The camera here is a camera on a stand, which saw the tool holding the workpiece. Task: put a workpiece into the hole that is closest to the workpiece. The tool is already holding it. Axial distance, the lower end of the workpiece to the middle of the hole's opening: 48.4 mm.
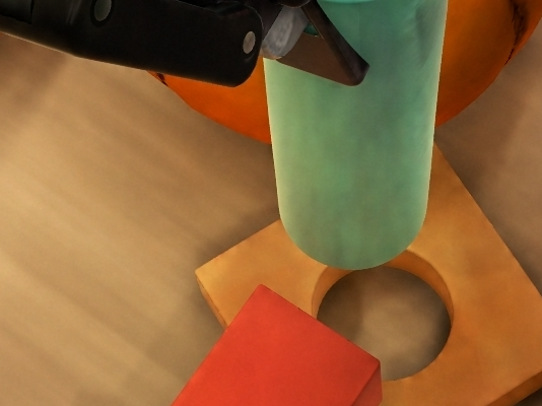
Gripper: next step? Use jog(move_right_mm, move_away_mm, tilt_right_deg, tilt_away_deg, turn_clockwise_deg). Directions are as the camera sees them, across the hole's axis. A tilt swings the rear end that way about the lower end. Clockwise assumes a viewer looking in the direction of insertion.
jog(4.9, -15.6, -2, -1, 0)
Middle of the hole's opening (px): (381, 312)
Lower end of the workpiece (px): (352, 201)
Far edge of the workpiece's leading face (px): (346, 133)
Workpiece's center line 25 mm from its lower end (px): (353, 165)
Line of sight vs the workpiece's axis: 20°
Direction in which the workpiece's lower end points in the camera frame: [0.05, 0.33, 0.94]
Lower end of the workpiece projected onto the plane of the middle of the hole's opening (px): (358, 258)
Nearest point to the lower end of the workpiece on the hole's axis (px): (377, 259)
